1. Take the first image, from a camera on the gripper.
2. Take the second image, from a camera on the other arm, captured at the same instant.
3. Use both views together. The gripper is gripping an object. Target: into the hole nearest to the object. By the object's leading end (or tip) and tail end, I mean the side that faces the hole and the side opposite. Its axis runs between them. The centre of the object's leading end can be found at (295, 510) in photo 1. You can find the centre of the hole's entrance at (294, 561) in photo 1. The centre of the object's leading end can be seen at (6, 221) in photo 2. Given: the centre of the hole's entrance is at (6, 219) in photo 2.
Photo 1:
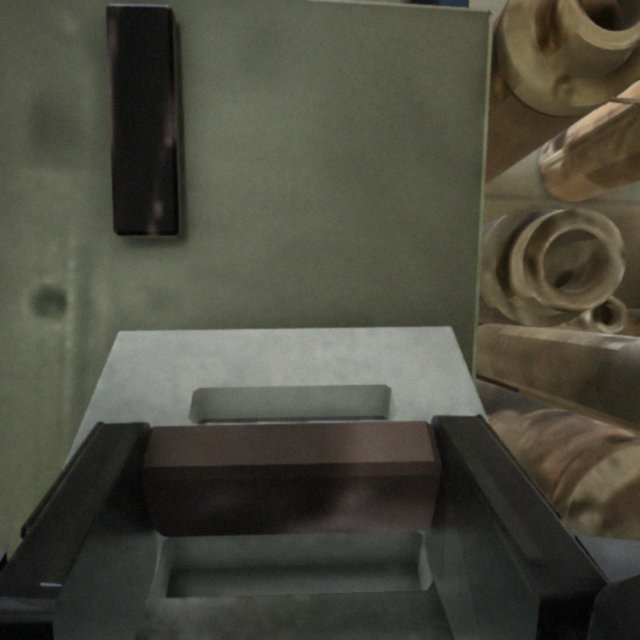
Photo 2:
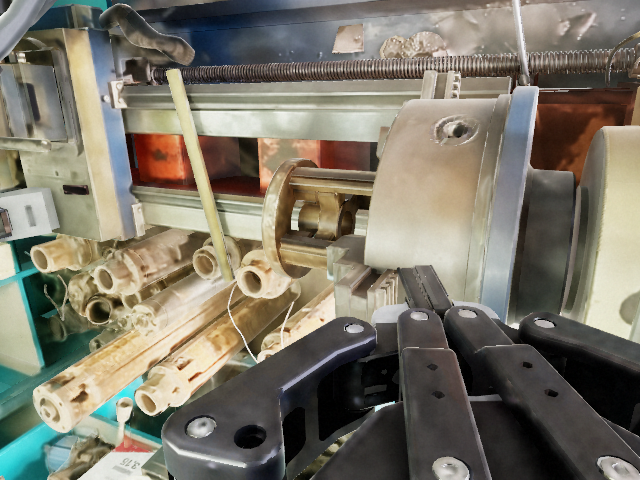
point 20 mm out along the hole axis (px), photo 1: (292, 466)
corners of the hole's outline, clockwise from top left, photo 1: (164, 535), (421, 528), (435, 589), (151, 598)
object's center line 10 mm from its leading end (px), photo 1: (294, 464)
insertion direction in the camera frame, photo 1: [-0.01, 0.84, 0.54]
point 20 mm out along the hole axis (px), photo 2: (6, 222)
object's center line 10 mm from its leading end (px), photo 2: (6, 222)
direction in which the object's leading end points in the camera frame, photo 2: [-0.46, -0.23, 0.86]
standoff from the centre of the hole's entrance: 10.7 mm
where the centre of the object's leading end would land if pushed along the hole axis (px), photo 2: (6, 220)
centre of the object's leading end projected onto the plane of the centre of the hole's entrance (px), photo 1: (296, 558)

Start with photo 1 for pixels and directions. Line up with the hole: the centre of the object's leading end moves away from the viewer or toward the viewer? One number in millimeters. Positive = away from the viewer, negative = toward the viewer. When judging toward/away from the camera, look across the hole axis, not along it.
-0.4

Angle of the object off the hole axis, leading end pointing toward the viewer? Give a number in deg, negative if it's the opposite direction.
-5

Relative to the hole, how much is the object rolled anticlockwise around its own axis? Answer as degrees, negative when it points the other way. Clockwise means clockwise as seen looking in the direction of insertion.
0
